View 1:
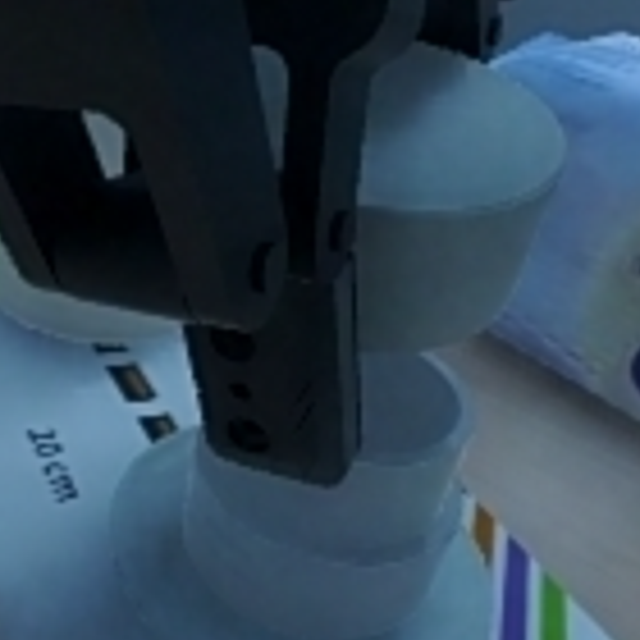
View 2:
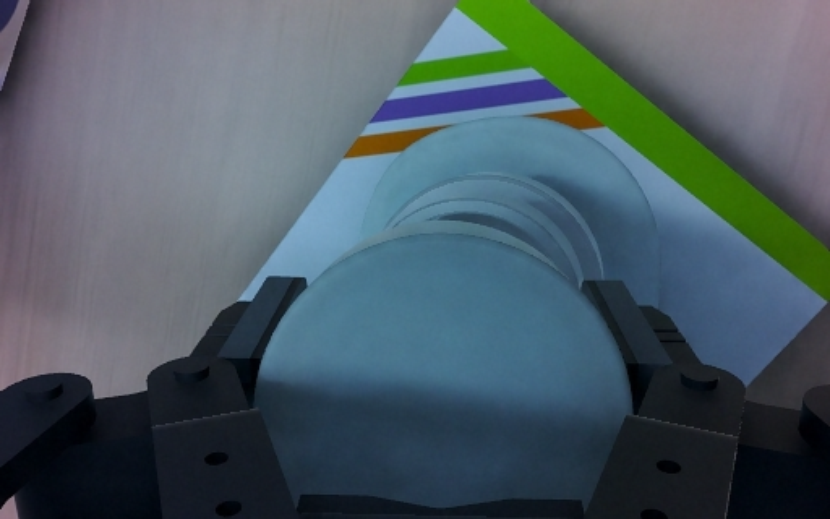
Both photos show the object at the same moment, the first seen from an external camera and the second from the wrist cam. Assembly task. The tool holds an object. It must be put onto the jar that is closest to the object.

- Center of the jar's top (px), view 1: [353, 382]
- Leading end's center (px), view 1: [350, 241]
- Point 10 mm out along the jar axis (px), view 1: [367, 333]
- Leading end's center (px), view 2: [442, 380]
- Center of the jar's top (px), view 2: [466, 311]
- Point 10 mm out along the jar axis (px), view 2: [458, 322]
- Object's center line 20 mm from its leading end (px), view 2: [441, 417]
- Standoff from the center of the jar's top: 24.7 mm
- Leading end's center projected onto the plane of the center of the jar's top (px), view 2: [466, 345]
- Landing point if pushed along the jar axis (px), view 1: [318, 368]
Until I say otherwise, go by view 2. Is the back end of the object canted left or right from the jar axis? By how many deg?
Right, 11 deg
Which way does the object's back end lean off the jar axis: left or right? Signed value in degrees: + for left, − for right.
-11
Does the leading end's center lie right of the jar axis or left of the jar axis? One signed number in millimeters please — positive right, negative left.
0.0
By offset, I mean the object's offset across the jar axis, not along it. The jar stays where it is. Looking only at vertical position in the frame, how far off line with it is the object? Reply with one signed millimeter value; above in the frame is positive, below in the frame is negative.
-6.8 mm
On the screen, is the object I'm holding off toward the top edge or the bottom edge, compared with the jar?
bottom
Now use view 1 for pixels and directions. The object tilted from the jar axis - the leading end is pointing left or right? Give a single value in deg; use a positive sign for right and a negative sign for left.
1
